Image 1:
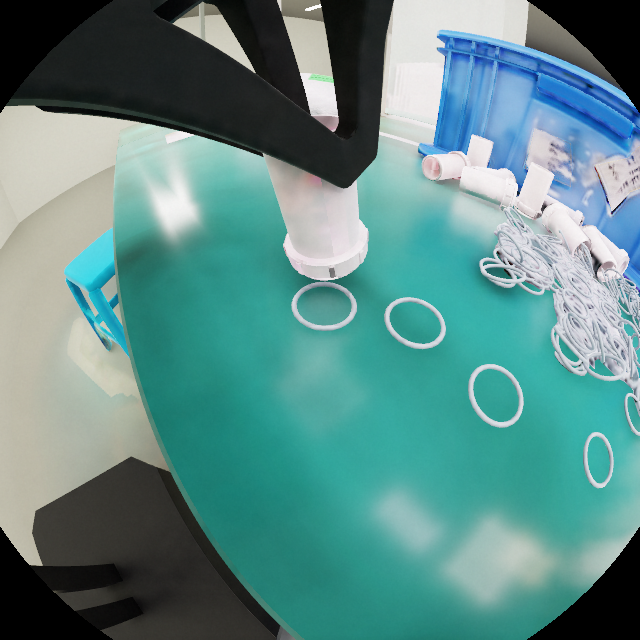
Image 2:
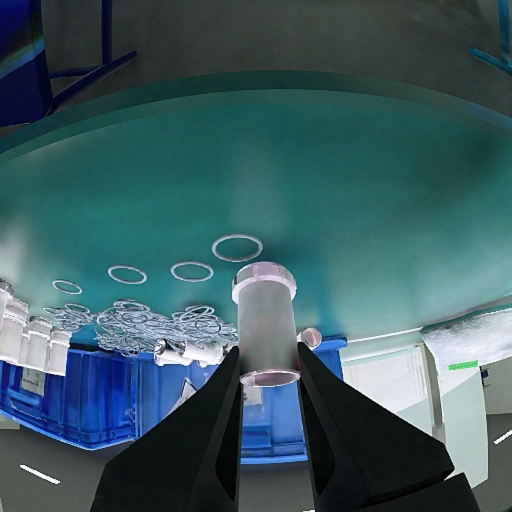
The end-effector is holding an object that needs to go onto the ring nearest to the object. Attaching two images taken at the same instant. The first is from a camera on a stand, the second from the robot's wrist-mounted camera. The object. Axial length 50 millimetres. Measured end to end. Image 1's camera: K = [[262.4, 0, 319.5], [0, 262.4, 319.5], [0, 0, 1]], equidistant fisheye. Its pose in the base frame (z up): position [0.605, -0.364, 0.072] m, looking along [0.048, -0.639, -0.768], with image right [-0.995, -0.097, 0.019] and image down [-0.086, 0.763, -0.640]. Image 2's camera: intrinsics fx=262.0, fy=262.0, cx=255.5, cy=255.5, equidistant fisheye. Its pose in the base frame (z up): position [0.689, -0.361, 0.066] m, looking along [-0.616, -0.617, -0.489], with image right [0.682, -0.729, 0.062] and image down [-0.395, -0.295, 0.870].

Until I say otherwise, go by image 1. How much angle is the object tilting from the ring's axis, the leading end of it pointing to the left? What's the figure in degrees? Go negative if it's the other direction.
-9
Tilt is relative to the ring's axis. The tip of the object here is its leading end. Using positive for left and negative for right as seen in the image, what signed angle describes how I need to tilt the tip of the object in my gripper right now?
9°
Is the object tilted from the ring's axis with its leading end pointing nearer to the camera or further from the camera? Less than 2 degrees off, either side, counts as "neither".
further
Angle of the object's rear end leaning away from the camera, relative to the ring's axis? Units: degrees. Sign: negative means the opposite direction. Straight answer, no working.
-9
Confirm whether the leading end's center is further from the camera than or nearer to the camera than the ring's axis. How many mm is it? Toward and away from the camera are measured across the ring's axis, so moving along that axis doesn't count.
16 mm further
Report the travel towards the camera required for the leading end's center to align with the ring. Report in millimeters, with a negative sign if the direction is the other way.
+16
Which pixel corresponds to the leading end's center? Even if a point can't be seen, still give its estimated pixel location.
[328, 254]
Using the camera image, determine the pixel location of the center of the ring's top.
[324, 303]
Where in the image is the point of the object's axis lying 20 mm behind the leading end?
[321, 212]
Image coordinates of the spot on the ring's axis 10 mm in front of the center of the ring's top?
[325, 282]
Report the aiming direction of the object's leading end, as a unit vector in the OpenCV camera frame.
[0.15, 0.51, 0.85]
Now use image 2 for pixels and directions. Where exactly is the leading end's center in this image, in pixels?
[262, 278]
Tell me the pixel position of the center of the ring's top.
[237, 249]
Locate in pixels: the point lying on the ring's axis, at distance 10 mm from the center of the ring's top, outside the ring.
[237, 268]
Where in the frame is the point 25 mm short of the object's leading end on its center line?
[266, 323]
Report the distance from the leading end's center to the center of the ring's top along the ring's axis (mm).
11
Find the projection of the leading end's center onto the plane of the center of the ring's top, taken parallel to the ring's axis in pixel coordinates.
[261, 259]
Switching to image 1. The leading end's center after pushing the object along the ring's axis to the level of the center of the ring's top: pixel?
[327, 275]
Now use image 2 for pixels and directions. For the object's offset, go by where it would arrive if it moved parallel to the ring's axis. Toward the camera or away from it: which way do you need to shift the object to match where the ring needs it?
Toward
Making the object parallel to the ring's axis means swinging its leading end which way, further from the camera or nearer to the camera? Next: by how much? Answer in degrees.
13 degrees nearer
